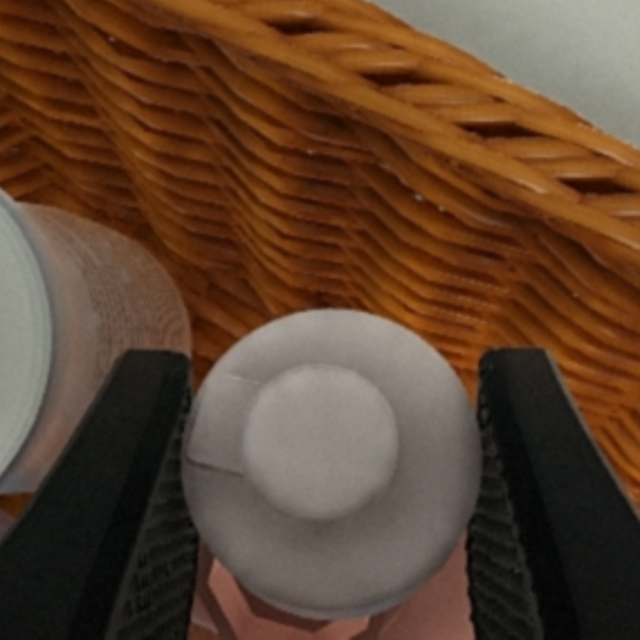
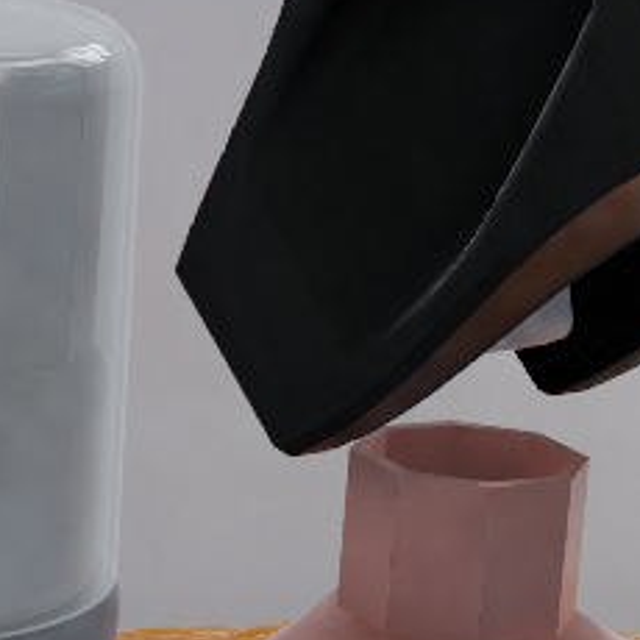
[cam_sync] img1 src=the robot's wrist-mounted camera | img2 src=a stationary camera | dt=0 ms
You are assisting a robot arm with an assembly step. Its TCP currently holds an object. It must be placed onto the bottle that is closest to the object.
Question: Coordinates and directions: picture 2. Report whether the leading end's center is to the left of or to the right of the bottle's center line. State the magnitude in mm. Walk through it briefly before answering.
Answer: Leading end at x=425, y=351, bottle at x=471, y=452
Gap along the axis ≈ 6.0 mm
Pushed straight on, it lands at x=420, y=419
Its miss has a component of 54.4 px to the left
Scale that way ≈ 11.85 px/mm
Offset = 54.4 / 11.85 = 4.6 mm
Answer: left, 4.6 mm
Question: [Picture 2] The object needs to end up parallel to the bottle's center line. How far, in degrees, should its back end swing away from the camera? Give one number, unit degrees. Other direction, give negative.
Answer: -10
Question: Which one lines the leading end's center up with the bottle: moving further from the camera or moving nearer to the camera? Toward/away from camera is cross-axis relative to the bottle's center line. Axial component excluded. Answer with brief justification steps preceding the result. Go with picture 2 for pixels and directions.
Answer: Leading end at x=425, y=351, bottle at x=471, y=452
Gap along the axis ≈ 6.0 mm
Pushed straight on, it lands at x=420, y=419
Its miss has a component of 28.4 px further from the camera
Scale that way ≈ 3.08 px/mm
Offset = 28.4 / 3.08 = 9.2 mm
Answer: nearer
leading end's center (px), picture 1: x=335, y=480
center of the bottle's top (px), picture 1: x=296, y=573
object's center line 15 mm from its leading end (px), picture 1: x=330, y=450
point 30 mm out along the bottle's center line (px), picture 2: x=503, y=98
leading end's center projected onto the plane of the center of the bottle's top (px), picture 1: x=337, y=474
